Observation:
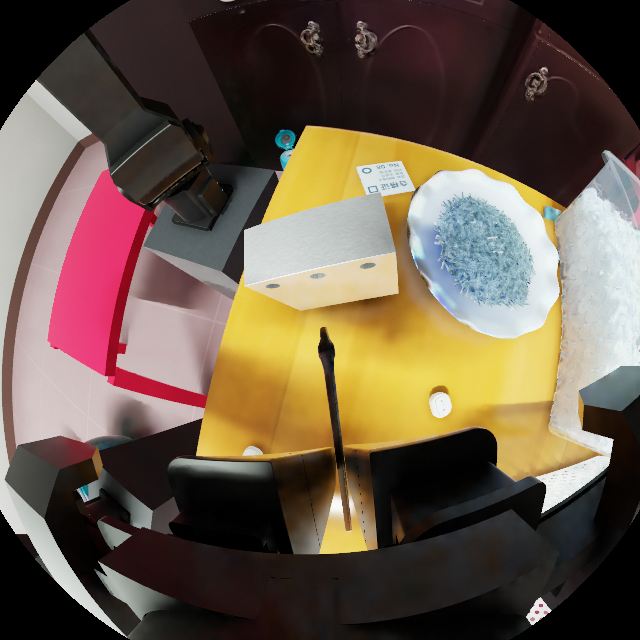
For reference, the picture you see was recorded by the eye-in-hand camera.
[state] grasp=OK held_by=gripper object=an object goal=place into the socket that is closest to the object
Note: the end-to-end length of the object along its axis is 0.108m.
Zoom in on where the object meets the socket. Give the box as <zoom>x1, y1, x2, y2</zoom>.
<zoom>230, 220, 390, 380</zoom>
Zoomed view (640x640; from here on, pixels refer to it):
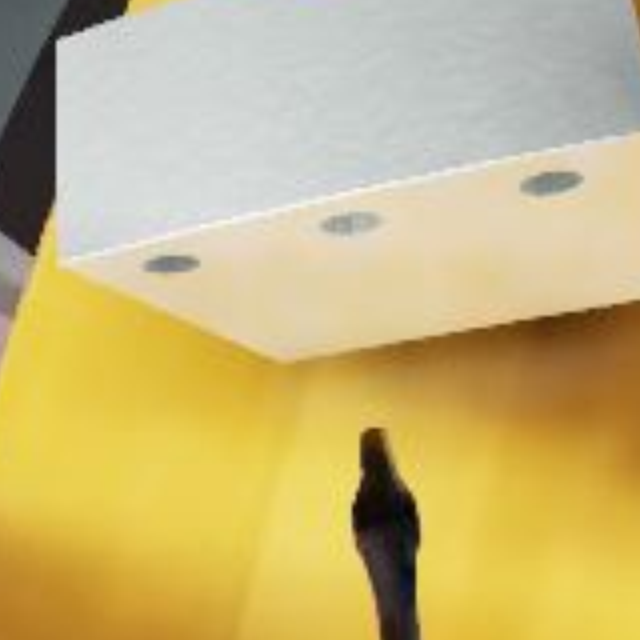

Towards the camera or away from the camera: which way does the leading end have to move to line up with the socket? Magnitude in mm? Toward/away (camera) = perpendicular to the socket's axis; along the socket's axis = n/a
2.1 mm away

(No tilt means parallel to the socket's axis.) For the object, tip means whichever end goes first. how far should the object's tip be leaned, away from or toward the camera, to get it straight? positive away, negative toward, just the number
-18.2°

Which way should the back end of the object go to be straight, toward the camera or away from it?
Away from the camera, by 18.2°.
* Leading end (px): (374, 433)
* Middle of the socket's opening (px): (351, 223)
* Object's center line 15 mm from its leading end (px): (387, 534)
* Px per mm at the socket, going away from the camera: 2.3
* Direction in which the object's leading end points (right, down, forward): [-0.11, -0.88, 0.47]
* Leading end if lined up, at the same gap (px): (375, 435)
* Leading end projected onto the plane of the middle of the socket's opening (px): (349, 219)
